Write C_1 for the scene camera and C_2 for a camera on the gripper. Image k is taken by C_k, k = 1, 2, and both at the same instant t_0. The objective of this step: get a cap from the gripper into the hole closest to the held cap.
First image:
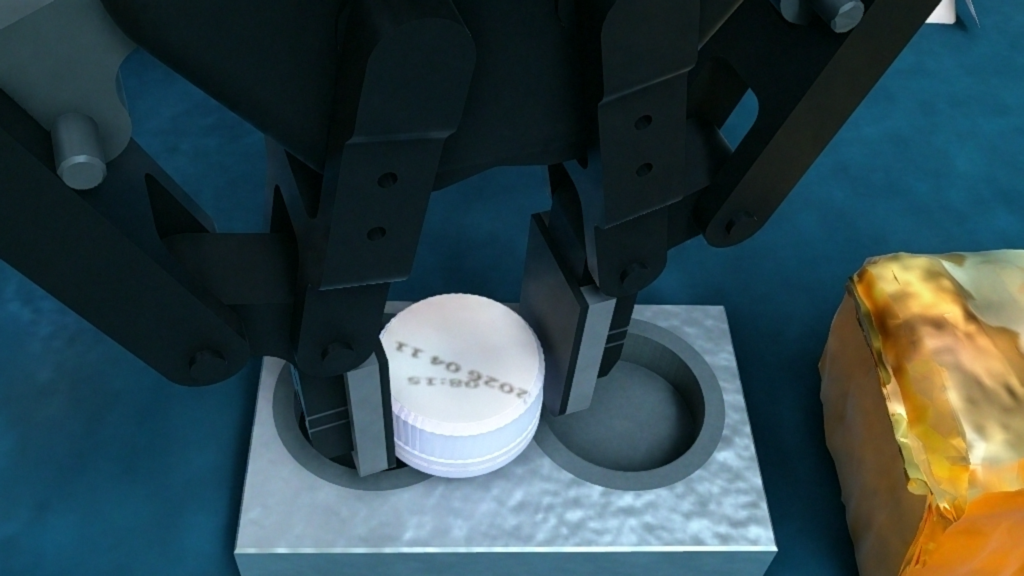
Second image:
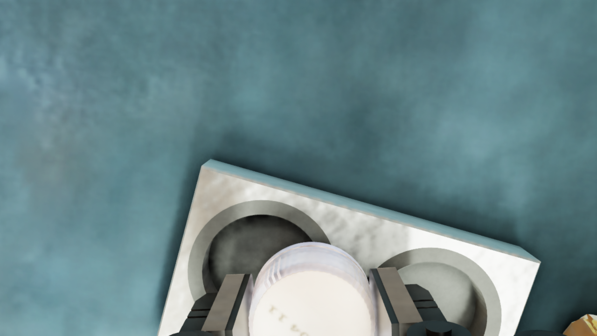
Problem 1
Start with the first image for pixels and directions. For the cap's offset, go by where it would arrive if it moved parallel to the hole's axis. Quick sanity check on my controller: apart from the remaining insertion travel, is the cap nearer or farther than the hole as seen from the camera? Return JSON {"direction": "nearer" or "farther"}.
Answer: {"direction": "nearer"}
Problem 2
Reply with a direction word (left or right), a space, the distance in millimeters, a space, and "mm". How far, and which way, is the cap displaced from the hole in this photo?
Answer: right 15 mm
